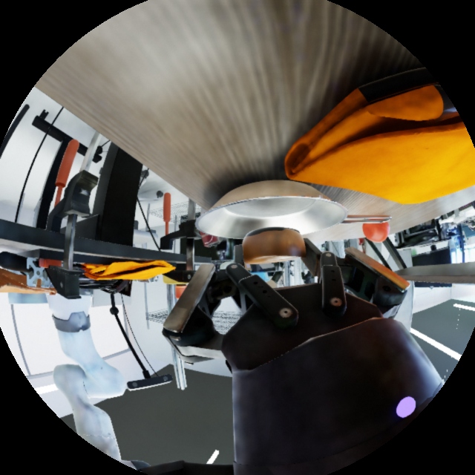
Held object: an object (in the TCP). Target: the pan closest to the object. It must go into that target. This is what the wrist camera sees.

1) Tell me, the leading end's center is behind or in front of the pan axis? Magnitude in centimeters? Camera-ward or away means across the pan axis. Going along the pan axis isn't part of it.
Hard to tell from this view: somewhere between 0.6 cm behind and 2.3 cm behind. A closer look or another angle would help.

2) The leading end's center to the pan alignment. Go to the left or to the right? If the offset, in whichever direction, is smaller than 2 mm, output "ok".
ok

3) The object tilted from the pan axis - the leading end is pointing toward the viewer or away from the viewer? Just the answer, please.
Away

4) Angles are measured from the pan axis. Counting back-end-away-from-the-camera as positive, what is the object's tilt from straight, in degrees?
-2 degrees

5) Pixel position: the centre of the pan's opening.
[272, 226]

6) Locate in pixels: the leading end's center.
[272, 231]

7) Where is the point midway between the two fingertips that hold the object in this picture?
[271, 249]

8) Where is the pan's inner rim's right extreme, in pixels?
[339, 221]

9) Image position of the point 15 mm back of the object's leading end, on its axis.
[273, 247]

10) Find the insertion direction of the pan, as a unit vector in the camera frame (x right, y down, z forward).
[-0.04, -0.98, 0.18]

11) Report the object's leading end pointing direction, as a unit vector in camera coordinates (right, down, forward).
[-0.05, -0.98, 0.21]

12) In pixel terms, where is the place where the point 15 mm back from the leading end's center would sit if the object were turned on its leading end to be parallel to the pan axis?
[273, 247]

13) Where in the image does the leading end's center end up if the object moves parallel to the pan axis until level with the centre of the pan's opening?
[272, 228]
